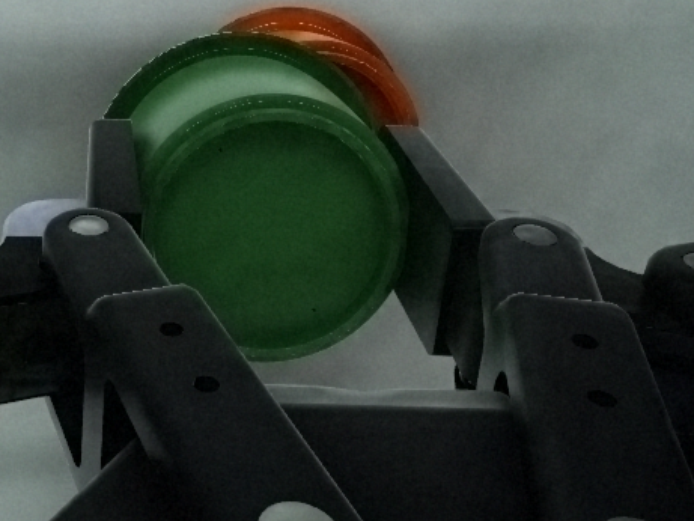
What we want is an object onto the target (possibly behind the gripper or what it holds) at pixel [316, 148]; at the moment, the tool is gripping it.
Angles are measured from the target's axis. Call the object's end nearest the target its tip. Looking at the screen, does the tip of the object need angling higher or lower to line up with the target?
Lower
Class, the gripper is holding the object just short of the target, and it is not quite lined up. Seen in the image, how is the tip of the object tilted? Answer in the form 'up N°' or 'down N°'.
up 2.7°
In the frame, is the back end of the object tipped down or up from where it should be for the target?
down
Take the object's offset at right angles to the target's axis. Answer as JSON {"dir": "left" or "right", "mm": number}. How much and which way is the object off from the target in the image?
{"dir": "left", "mm": 16}
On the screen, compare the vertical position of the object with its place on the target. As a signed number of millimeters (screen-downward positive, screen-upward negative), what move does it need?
-5 mm
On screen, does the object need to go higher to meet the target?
Yes
